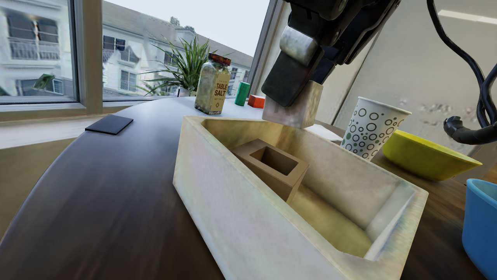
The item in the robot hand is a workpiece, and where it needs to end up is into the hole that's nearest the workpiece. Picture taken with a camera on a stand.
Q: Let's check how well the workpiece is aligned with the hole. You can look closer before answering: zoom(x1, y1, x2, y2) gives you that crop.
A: zoom(220, 90, 330, 200)
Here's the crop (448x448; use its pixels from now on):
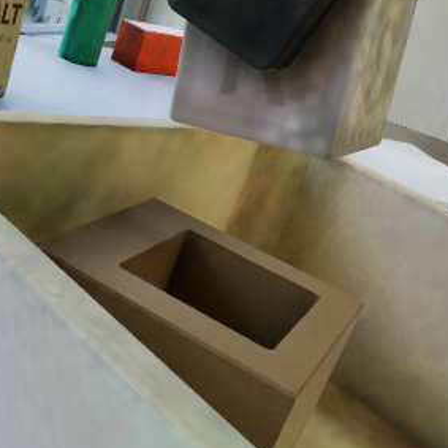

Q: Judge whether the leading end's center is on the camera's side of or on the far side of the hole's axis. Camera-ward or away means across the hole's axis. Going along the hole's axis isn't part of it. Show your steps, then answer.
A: Leading end at [277, 134], hole at [224, 281]
Gap along the axis ≈ 30.5 mm
Pushed straight in, it lands at [220, 277]
Its miss has a component of 2.6 px away from the camera
Scale that way ≈ 2.08 px/mm
Offset = 2.6 / 2.08 = 1.2 mm
=> far side

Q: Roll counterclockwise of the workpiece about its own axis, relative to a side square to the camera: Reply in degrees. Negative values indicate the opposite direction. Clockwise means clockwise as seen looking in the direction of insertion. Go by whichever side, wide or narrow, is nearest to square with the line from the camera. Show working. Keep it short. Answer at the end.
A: Across its leading end, its midline runs from [204, 116] to [358, 154]
Square to the camera, that would run from [196, 118] to [361, 150]
So it's rolled about 20° clockwise
=> -20

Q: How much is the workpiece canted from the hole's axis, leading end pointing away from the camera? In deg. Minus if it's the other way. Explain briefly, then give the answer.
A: Leading end at [277, 134]
10 mm back along its center line: [289, 79]
If it were straight, that would be at [298, 82]
The difference has a component of 0.5 px away from the camera
At about 0.81 px/mm, that's 0.5 / 0.81 = 0.6 mm
Its top leans asin(0.6 / 10) = 3° that way, so its leading end points towards the camera
=> -3

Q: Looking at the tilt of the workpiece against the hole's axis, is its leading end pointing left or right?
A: right

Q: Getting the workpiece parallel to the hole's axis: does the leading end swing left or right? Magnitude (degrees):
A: 9 degrees left

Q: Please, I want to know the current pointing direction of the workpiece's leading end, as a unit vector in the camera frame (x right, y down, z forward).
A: [-0.15, 0.95, 0.27]
